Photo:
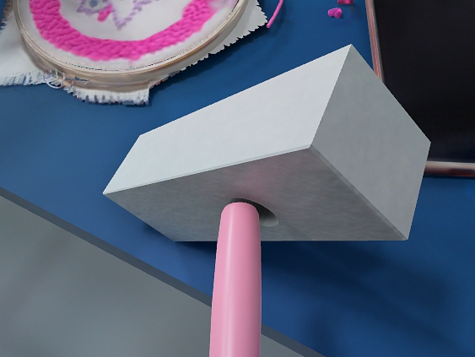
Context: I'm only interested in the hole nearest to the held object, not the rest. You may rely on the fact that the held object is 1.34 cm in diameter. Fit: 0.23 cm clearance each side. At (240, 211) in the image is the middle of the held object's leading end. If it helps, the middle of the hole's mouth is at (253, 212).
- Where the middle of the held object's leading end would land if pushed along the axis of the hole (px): (245, 200)

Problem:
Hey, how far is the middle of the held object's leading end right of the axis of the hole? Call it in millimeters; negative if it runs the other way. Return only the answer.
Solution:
-4.0

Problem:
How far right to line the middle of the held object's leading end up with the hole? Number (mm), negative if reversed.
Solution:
4.0
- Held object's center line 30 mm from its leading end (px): (236, 305)

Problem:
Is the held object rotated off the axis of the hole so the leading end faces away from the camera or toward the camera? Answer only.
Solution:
Away
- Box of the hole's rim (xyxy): [228, 197, 278, 226]
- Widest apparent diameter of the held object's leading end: 37 px
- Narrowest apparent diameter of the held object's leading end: 19 px
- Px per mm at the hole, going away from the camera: 1.1

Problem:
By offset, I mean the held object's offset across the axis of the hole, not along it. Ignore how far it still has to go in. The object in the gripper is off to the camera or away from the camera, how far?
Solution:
To the camera, 7.0 mm.

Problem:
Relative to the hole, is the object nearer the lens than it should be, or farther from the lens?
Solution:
Nearer
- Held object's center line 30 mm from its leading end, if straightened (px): (198, 301)
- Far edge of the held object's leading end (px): (237, 220)
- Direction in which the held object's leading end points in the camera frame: [0.02, -0.79, 0.61]
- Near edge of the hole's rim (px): (257, 203)

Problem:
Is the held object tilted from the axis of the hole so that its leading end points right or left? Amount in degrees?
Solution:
Left, 19.5°

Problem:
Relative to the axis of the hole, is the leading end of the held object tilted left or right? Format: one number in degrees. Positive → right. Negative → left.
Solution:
-19.5
